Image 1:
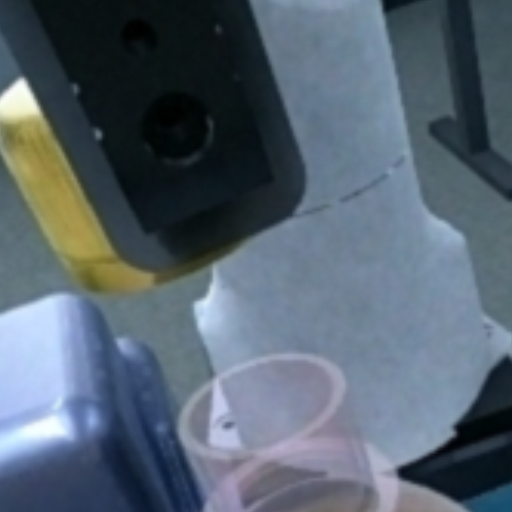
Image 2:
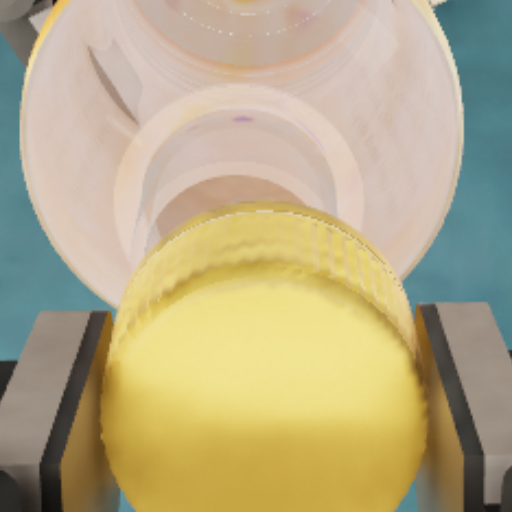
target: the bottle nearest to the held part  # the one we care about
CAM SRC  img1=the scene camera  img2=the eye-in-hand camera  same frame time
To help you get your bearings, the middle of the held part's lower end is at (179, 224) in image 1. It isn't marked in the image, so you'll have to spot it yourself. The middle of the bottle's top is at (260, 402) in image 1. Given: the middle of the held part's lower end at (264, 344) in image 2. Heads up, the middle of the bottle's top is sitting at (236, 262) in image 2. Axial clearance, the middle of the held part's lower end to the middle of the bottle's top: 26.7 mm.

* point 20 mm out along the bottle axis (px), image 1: (213, 278)
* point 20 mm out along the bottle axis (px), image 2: (231, 333)
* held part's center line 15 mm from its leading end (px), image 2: (264, 402)
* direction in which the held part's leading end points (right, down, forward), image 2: [0.00, -0.21, 0.98]
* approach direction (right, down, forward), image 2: [0.01, -0.28, 0.96]
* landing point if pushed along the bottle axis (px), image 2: (266, 249)
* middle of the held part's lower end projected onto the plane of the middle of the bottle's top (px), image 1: (244, 394)
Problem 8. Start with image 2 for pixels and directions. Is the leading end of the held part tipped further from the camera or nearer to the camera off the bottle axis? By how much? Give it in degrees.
further, 4°
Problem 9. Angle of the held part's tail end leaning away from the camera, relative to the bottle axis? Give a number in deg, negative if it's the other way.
-4
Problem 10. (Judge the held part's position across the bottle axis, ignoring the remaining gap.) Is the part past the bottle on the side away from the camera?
No
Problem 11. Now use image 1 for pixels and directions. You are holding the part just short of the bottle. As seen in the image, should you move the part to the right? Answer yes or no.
Yes
